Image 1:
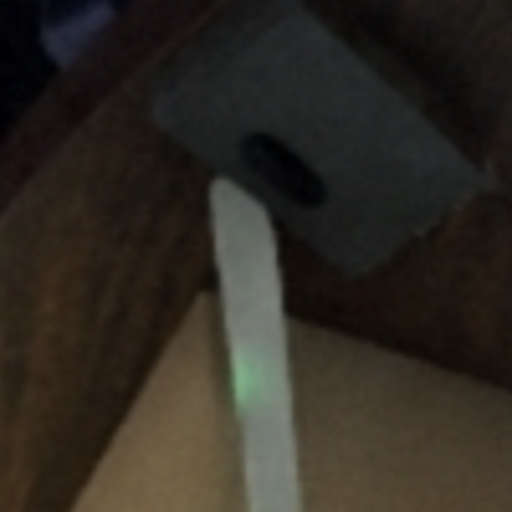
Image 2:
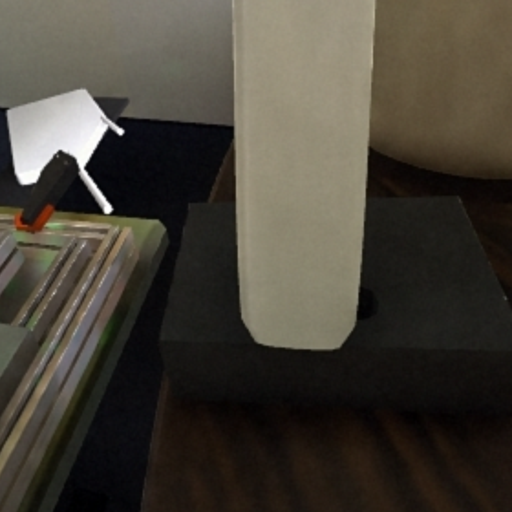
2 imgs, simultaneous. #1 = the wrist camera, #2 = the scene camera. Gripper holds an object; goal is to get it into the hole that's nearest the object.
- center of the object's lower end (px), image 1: (240, 196)
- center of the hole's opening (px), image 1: (283, 171)
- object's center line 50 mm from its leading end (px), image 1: (265, 417)
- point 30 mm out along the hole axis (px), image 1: (303, 283)
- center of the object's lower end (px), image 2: (296, 340)
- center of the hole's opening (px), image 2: (309, 299)
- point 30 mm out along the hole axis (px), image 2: (303, 135)
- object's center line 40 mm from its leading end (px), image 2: (300, 91)
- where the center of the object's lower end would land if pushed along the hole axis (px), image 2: (297, 346)
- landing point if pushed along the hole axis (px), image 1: (239, 192)

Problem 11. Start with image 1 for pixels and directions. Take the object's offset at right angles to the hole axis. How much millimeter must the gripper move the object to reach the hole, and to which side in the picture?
8.0 mm to the right

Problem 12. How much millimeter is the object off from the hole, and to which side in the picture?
8.0 mm to the left

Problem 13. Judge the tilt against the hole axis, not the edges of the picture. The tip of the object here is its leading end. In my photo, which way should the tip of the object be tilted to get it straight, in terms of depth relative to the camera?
Away from the camera

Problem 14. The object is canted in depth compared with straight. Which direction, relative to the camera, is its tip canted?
Toward the camera

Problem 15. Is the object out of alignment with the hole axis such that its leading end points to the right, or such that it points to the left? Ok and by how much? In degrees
right, 1 degree

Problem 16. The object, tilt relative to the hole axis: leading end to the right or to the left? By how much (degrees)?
right, 1 degree

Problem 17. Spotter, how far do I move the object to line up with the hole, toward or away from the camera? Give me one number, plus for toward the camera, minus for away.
+3.1 mm

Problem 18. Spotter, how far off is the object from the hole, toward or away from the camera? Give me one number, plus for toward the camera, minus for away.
-3.1 mm

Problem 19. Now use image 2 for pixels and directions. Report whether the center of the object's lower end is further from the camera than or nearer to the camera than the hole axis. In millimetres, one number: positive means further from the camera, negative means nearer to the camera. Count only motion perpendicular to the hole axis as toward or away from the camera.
-8.3

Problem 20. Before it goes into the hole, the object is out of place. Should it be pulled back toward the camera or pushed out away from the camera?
Pushed out
